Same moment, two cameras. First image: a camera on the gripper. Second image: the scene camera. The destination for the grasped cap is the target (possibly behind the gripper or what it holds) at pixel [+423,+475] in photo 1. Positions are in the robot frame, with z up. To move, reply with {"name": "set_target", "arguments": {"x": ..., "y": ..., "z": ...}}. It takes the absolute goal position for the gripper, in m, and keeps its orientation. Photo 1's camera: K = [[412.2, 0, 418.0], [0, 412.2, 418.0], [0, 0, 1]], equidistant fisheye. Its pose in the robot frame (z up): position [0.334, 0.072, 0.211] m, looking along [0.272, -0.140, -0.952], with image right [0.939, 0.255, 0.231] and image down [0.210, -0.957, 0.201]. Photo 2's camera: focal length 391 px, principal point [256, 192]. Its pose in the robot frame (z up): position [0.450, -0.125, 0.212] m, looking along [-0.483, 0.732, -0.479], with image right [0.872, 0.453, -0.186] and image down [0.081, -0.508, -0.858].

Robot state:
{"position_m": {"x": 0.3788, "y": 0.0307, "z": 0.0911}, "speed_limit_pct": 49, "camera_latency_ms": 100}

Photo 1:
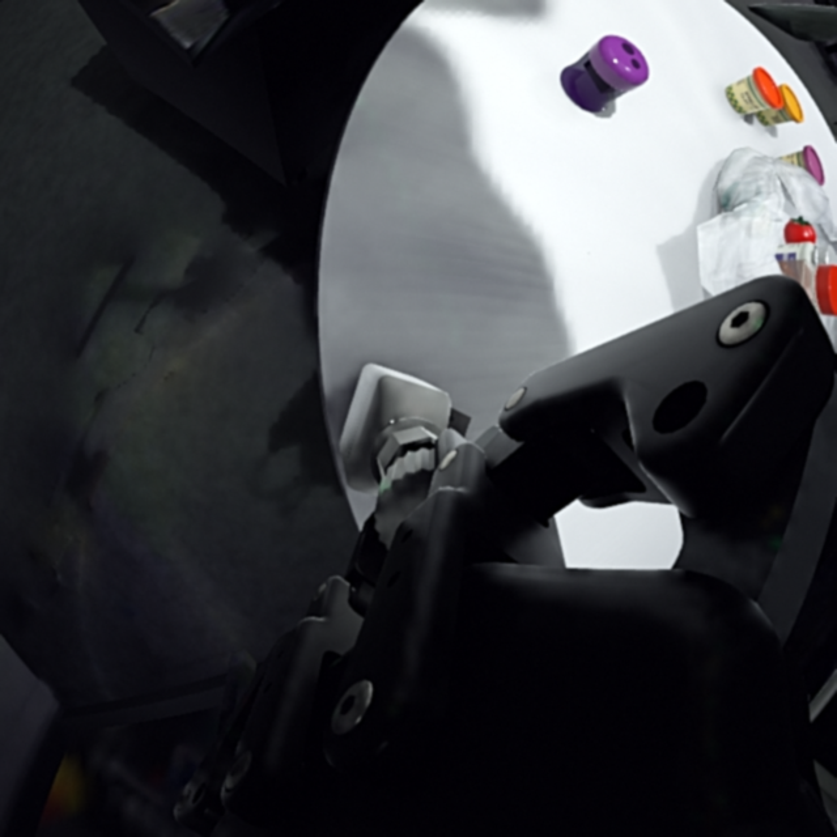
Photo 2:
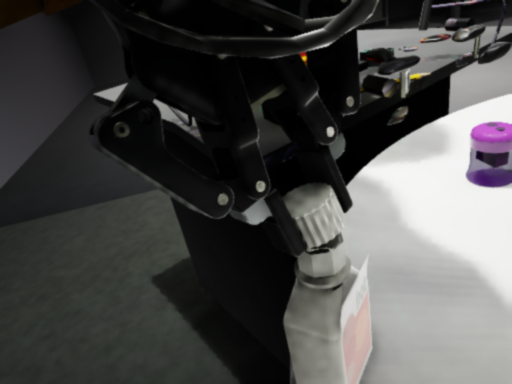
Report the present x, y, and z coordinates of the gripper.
{"x": 0.3788, "y": 0.0307, "z": 0.0911}

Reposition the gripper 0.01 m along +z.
{"name": "set_target", "arguments": {"x": 0.3788, "y": 0.0307, "z": 0.1011}}

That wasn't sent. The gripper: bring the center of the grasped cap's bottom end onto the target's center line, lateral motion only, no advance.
{"name": "set_target", "arguments": {"x": 0.3779, "y": 0.0345, "z": 0.0911}}
